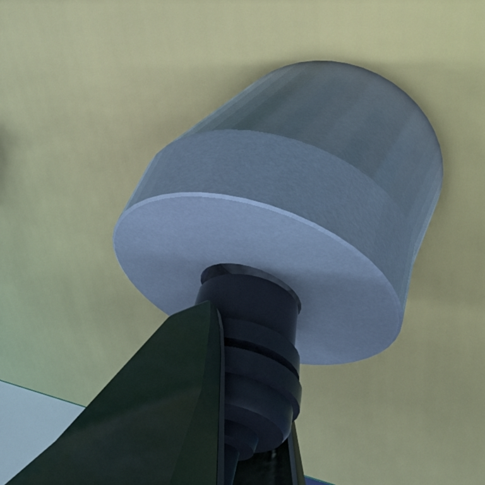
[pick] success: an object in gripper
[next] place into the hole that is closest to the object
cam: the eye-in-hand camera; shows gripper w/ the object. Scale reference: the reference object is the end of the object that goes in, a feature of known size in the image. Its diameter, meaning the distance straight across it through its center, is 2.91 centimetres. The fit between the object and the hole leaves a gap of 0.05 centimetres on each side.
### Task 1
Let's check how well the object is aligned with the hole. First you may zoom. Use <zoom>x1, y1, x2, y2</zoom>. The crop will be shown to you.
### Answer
<zoom>170, 240, 400, 470</zoom>
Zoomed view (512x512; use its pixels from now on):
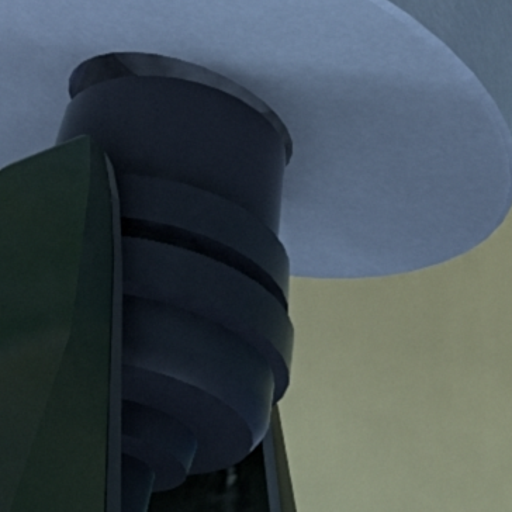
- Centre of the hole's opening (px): x=178, y=121
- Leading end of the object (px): x=172, y=145
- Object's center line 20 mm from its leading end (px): x=143, y=288
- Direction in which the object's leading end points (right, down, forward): [0.17, -0.76, 0.63]
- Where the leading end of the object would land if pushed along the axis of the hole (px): x=183, y=113
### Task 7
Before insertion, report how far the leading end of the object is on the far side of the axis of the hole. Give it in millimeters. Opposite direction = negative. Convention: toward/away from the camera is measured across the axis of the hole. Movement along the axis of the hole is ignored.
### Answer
-2.5
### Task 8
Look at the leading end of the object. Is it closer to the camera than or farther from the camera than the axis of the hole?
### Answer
Closer
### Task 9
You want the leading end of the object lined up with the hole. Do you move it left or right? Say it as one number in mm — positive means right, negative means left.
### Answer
-0.3
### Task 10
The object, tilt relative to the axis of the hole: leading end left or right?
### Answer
Left
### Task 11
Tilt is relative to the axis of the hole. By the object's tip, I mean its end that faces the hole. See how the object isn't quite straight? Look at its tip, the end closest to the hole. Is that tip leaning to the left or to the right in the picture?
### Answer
Left
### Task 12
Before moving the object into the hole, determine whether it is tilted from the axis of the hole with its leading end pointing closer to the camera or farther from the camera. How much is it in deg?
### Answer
6.7 degrees farther
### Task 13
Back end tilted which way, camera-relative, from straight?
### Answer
Toward the camera.
